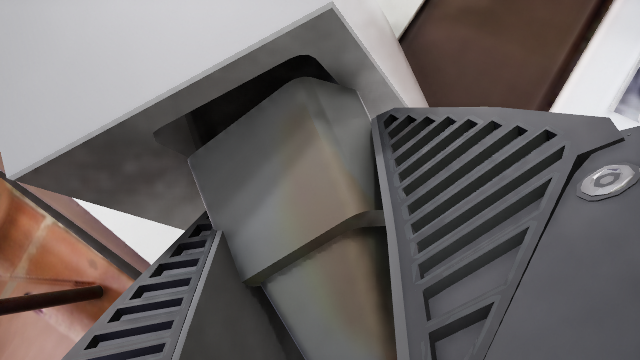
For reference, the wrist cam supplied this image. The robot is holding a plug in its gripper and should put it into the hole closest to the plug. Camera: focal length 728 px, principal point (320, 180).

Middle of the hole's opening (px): (253, 115)
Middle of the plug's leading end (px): (273, 126)
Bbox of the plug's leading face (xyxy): [180, 73, 363, 168]
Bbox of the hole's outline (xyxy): [143, 49, 351, 168]
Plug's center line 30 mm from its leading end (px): (352, 305)
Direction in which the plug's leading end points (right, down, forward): [-0.40, -0.87, 0.28]
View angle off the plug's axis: 68°
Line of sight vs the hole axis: 64°
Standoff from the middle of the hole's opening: 0.8 mm
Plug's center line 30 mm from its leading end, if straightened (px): (342, 308)
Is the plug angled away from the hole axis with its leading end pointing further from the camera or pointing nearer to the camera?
Nearer
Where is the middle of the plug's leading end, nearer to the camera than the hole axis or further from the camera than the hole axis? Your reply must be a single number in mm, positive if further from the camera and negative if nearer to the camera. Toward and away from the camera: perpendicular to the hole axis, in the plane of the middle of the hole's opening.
4.6
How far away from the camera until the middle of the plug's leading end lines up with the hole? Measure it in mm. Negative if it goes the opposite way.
-4.6
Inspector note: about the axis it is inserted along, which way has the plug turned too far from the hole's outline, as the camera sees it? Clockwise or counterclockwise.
counterclockwise
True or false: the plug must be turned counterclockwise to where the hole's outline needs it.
False
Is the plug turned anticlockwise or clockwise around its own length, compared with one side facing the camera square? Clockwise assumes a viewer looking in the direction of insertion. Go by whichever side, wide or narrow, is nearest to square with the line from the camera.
Anticlockwise
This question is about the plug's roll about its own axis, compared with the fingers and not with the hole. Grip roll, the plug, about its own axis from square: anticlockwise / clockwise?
Anticlockwise
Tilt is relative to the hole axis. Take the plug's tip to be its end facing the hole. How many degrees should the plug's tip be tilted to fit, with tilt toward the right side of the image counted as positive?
3°
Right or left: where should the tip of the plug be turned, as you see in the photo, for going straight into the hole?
right
